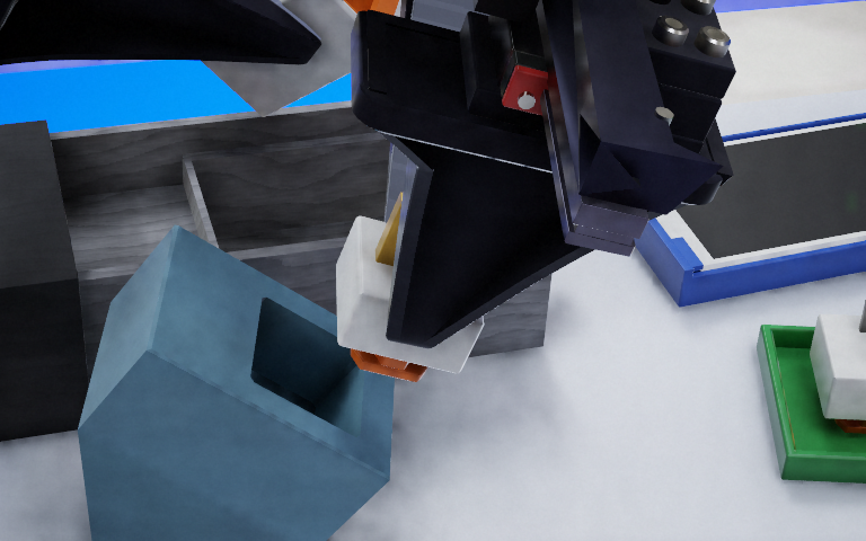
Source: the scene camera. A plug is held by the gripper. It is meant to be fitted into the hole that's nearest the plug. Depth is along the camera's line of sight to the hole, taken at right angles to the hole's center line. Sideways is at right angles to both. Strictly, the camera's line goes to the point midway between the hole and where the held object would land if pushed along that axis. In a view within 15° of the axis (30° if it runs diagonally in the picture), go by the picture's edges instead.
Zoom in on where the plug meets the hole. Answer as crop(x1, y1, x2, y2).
crop(180, 220, 500, 540)
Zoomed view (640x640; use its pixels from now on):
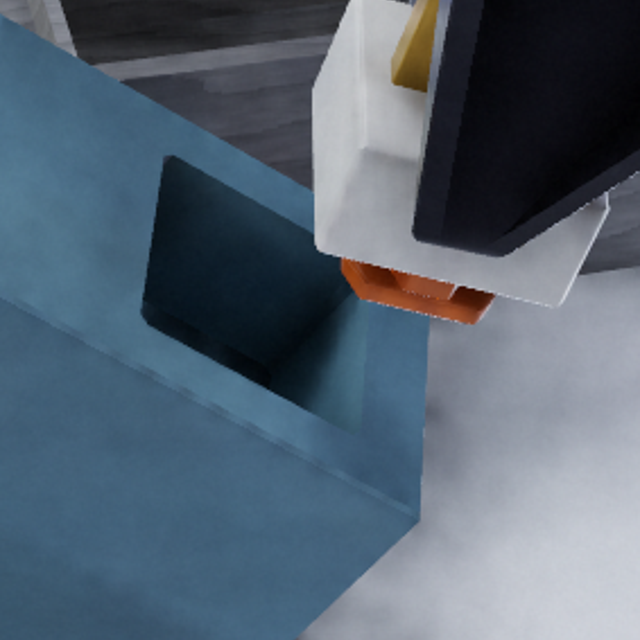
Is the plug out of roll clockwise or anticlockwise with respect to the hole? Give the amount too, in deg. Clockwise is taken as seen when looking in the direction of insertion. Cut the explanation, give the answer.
4° anticlockwise
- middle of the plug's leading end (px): [411, 246]
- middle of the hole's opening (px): [260, 292]
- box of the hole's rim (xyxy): [139, 150, 371, 439]
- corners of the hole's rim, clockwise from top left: [164, 150], [371, 266], [359, 439], [139, 320]
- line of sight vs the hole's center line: 55°
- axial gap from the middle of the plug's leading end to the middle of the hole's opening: 15 mm
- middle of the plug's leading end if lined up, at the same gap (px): [344, 204]
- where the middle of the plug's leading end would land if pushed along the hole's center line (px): [327, 331]
